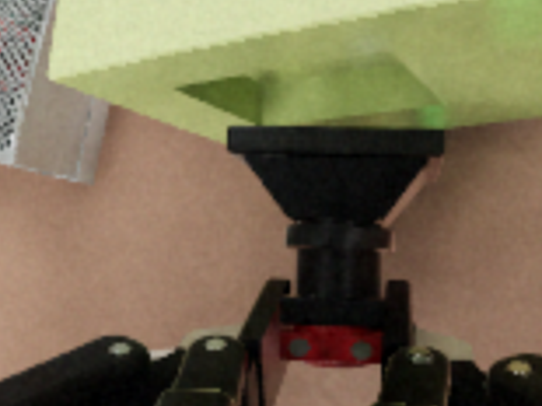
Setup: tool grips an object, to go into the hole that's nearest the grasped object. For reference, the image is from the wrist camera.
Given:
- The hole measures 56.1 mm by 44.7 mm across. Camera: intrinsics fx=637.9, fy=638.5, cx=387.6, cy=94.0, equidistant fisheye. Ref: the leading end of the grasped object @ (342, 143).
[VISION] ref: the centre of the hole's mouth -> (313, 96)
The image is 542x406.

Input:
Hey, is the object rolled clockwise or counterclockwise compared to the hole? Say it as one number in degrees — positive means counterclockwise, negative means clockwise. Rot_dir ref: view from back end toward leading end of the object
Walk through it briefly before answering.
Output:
Across its leading end, its midline runs from (246, 141) to (441, 144)
Matched to the hole, that would run from (257, 147) to (437, 138)
So it's rolled about 17° clockwise
Final answer: -17
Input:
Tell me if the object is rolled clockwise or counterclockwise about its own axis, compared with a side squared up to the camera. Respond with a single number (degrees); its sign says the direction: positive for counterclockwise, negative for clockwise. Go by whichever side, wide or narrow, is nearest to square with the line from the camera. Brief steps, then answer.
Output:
Across its leading end, its midline runs from (246, 141) to (441, 144)
Square to the camera, that would run from (244, 139) to (440, 147)
So it's rolled about 6° counterclockwise
Final answer: 6
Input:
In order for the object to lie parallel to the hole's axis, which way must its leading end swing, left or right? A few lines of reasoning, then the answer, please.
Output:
Leading end at (342, 143)
50 mm back along its center line: (336, 337)
If it were straight, that would be at (348, 337)
The difference has a component of 11.7 px left
At about 3.99 px/mm, that's 11.7 / 3.99 = 2.9 mm
Its back end leans asin(2.9 / 50) = 3° that way, so its leading end points right
Final answer: Left
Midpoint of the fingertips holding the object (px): (339, 314)
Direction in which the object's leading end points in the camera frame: [0.02, -0.96, 0.29]
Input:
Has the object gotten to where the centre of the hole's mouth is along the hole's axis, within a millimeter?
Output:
No
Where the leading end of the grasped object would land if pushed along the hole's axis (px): (341, 106)
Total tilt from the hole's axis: 3°
